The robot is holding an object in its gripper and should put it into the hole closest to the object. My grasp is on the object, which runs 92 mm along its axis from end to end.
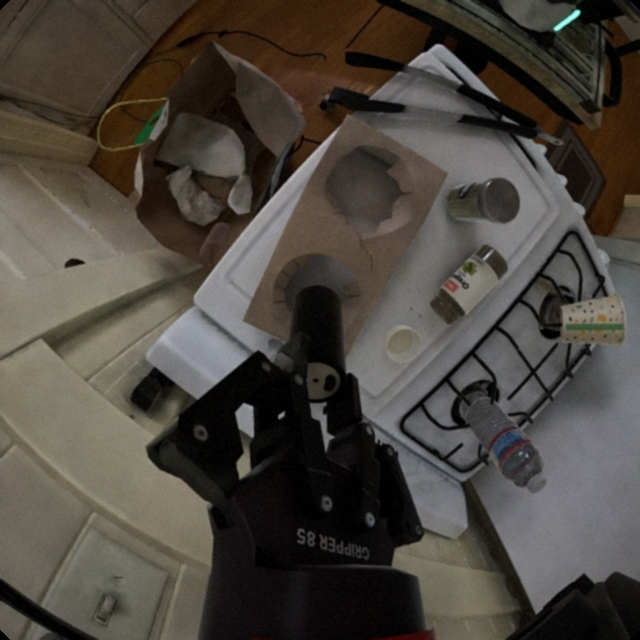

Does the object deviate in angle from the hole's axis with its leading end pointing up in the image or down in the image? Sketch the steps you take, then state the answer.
Leading end at (317, 306)
50 mm back along its center line: (316, 341)
If it were straight, that would be at (318, 326)
The difference has a component of 15.8 px down in the image
At about 1.37 px/mm, that's 15.8 / 1.37 = 11.5 mm
Its rear end leans asin(11.5 / 50) = 13° that way, so its leading end points up in the image
Answer: up
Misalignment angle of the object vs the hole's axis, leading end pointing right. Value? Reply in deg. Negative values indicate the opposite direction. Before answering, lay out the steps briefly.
Leading end at (317, 306)
50 mm back along its center line: (316, 341)
If it were straight, that would be at (318, 326)
The difference has a component of 2.2 px left
At about 1.46 px/mm, that's 2.2 / 1.46 = 1.5 mm
Its rear end leans asin(1.5 / 50) = 2° that way, so its leading end points right
Answer: 2
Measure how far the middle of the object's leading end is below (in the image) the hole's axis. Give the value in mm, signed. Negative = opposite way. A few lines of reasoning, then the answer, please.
Leading end at (317, 306), hole at (317, 297)
Gap along the axis ≈ 26.5 mm
Pushed straight in, it lands at (317, 299)
Its miss has a component of 1.1 px down in the image
Scale that way ≈ 1.06 px/mm
Offset = 1.1 / 1.06 = 1.0 mm
Answer: 1.0
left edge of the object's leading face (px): (293, 306)
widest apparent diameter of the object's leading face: 49 px
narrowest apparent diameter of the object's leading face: 43 px
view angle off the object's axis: 29°
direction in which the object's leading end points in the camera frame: [0.01, -0.52, 0.86]
